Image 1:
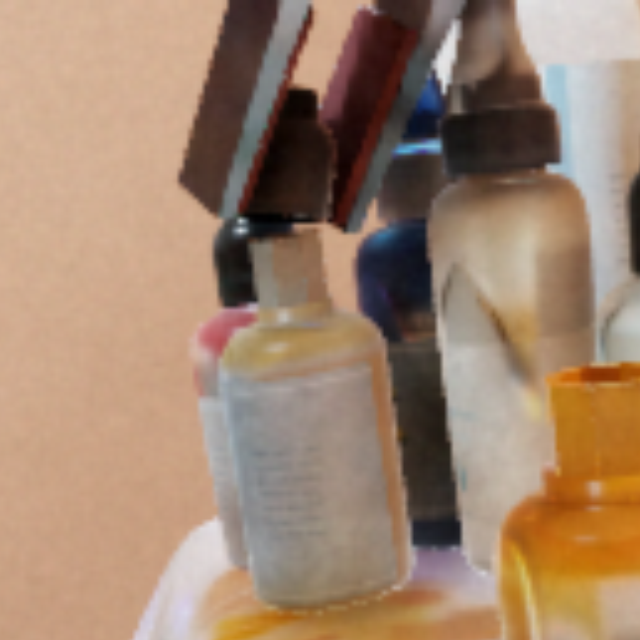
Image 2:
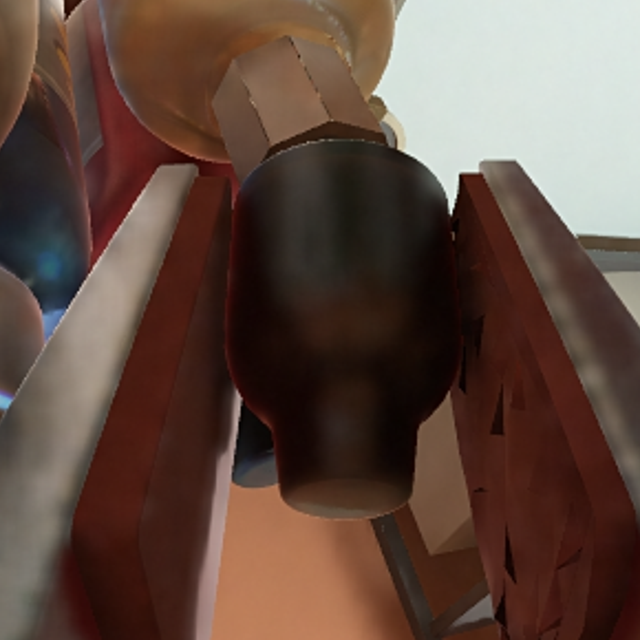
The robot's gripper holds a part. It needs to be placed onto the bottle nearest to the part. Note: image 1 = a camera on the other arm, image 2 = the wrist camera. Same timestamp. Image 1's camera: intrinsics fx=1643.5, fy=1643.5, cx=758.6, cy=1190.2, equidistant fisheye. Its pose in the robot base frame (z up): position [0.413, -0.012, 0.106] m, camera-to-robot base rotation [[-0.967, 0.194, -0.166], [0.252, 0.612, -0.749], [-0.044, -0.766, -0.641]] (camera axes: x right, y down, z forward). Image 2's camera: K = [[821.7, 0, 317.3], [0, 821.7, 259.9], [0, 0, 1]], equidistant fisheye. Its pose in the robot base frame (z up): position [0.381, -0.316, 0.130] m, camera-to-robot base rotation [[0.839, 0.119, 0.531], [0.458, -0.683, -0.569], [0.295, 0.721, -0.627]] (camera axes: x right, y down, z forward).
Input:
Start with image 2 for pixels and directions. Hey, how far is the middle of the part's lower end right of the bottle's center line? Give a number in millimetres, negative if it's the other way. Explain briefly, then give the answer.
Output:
Leading end at (341, 213), bottle at (322, 184)
Gap along the axis ≈ 3.6 mm
Pushed straight on, it lands at (329, 187)
Its miss has a component of 5.4 px right
Scale that way ≈ 10.79 px/mm
Offset = 5.4 / 10.79 = 0.5 mm
Answer: 0.5

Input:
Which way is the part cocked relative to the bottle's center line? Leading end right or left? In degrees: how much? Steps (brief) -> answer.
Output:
Leading end at (341, 213)
20 mm back along its center line: (344, 413)
If it were straight, that would be at (423, 394)
The difference has a component of 79.8 px left
At about 13.17 px/mm, that's 79.8 / 13.17 = 6.1 mm
Its back end leans asin(6.1 / 20) = 18° that way, so its leading end points right
Answer: right, 18°

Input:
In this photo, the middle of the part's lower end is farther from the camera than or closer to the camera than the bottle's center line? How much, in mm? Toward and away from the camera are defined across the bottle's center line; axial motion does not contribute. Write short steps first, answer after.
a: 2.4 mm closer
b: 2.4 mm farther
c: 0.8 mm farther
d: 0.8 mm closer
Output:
Image 2: leading end at (341, 213), bottle at (322, 184)
Image 1: leading end at (278, 218), bottle at (285, 235)
Let g be the gap along the axis, d the offset away from image 2's camera, and s the offset to the right in image 2
s ≈ 0.5 mm
In image 2 it looks 3.1 mm out along the axis: 0.72 g + 0.69 d = 3.1
In image 1 it looks 3.6 mm out along the axis: 1.0 g + 0.06 d - 0.06 s = 3.6
Solving: g = 3.6 mm, d = 0.8 mm
Answer: c
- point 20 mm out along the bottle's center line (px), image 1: (272, 139)
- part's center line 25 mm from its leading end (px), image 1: (294, 99)
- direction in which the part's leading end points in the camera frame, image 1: [-0.14, 0.89, 0.42]
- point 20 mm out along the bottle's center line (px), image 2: (399, 356)
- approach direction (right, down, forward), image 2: [-0.29, -0.72, 0.63]
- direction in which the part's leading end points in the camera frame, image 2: [0.01, -0.79, 0.61]
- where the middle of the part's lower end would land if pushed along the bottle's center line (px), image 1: (280, 236)

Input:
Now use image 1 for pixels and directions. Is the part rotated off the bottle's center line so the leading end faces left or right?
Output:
left

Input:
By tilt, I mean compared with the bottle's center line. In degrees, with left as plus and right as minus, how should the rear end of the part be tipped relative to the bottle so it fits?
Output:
+14°
